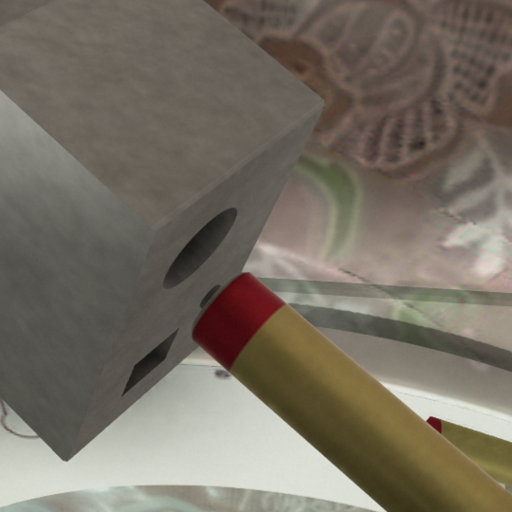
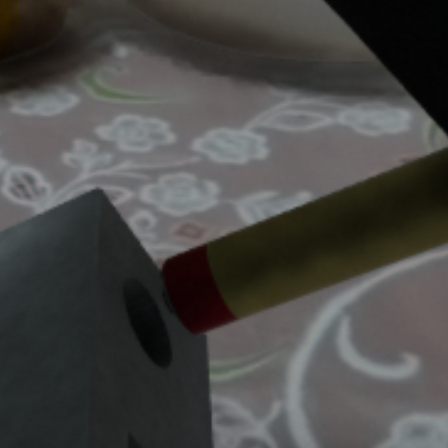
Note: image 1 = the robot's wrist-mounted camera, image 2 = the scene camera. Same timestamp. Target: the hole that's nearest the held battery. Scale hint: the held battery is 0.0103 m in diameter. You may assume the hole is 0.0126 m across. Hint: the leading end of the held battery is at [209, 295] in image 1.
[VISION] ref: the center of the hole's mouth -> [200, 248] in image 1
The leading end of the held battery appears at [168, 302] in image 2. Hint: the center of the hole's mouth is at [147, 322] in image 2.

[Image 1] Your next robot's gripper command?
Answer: Shift the held battery 3.4 mm up in the image. Then guide it straight in.
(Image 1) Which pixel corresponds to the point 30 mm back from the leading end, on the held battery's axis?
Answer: [410, 469]
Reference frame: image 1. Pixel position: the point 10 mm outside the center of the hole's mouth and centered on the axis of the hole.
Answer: [262, 304]
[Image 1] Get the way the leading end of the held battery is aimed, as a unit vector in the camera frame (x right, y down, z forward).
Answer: [-0.76, -0.61, 0.24]
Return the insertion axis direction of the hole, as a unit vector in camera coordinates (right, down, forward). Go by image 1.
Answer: [-0.74, -0.63, 0.25]
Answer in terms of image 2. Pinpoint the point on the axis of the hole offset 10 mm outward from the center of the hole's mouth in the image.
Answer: [217, 294]
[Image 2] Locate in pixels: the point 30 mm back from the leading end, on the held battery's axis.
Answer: [400, 213]
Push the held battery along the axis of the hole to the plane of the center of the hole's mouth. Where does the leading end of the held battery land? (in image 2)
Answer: [136, 315]
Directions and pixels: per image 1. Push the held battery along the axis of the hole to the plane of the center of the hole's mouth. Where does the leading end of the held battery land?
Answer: [180, 269]
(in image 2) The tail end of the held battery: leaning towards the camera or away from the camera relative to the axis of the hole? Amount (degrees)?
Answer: Away, 1°
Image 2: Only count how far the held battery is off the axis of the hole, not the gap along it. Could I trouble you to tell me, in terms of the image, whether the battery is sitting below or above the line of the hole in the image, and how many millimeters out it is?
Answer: Above, 1.4 mm
